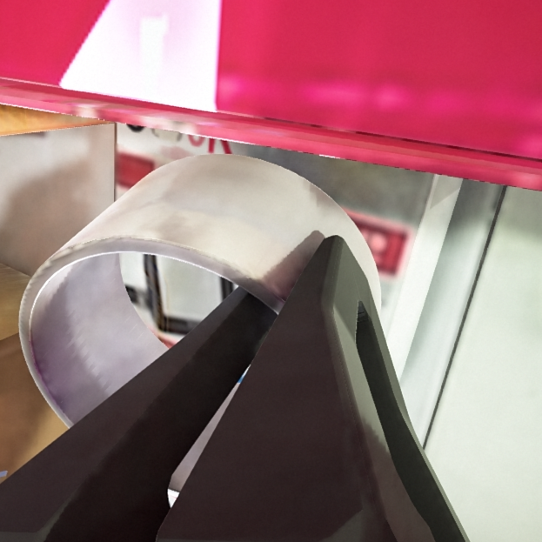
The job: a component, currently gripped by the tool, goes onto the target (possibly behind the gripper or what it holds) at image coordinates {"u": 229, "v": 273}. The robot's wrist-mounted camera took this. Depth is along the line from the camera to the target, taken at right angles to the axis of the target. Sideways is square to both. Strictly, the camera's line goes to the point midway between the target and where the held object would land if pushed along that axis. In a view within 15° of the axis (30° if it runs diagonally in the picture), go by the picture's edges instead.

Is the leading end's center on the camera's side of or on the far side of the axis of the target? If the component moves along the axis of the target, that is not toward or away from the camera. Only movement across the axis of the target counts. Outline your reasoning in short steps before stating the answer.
Leading end at (234, 289), target at (229, 273)
Gap along the axis ≈ 16.6 mm
Pushed straight on, it lands at (264, 272)
Its miss has a component of 31.0 px towards the camera
Scale that way ≈ 2.54 px/mm
Offset = 31.0 / 2.54 = 12.2 mm
Answer: camera's side
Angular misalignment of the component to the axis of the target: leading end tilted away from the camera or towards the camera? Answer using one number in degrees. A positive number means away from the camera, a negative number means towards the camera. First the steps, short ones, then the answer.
Leading end at (234, 289)
10 mm back along its center line: (222, 309)
If it were straight, that would be at (214, 300)
The difference has a component of 1.9 px towards the camera
At about 2.78 px/mm, that's 1.9 / 2.78 = 0.7 mm
Its rear end leans asin(0.7 / 10) = 4° that way, so its leading end points away from the camera
Answer: 4
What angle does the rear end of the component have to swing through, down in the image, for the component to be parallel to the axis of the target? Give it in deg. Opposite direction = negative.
-18
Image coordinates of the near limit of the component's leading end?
(354, 222)
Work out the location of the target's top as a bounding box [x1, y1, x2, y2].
[111, 74, 449, 476]
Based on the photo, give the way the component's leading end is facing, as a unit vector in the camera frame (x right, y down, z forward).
[0.36, -0.56, 0.74]
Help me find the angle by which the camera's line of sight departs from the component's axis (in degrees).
39°
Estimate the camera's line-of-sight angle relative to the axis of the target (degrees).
39°
